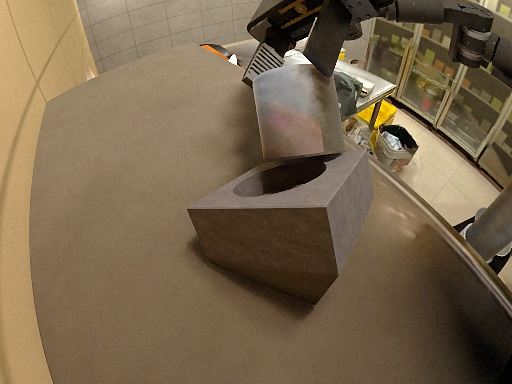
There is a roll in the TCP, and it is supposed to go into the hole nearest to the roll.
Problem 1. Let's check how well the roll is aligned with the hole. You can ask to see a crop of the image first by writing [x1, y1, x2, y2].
[170, 10, 410, 250]
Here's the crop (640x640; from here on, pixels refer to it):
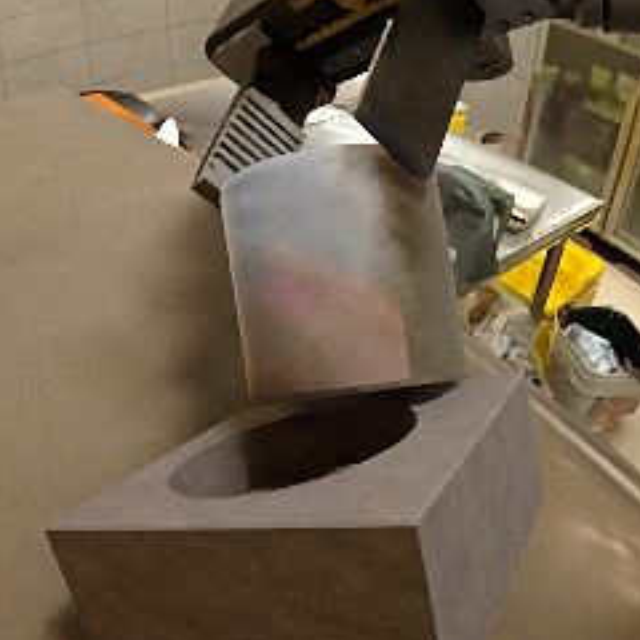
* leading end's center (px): (357, 378)
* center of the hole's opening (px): (291, 444)
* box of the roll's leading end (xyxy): [249, 365, 466, 395]
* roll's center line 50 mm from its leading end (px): (327, 188)
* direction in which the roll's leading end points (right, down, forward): [0.15, 0.97, 0.18]
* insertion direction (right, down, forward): [0.29, 0.92, 0.28]
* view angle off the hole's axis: 75.3 degrees
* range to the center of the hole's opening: 14.9 cm
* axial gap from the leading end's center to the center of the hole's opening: 5.2 mm
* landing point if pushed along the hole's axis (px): (362, 398)
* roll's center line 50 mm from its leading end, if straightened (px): (304, 188)
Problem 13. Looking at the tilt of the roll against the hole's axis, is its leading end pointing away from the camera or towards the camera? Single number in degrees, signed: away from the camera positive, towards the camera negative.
-7.2
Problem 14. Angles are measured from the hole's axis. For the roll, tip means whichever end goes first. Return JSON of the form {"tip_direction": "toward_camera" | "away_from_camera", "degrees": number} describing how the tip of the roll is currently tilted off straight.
{"tip_direction": "toward_camera", "degrees": 7.2}
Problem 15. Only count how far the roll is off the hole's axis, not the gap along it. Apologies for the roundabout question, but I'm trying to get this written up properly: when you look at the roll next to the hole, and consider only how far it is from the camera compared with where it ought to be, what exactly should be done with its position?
Move it closer to the camera
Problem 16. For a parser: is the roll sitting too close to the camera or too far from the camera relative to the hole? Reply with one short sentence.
It is too far from the camera.
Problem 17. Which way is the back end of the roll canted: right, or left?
It's canted right.
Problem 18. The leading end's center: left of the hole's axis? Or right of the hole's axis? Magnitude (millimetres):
right, 19.2 mm
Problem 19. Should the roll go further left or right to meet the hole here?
left
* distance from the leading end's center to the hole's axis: 33.5 mm
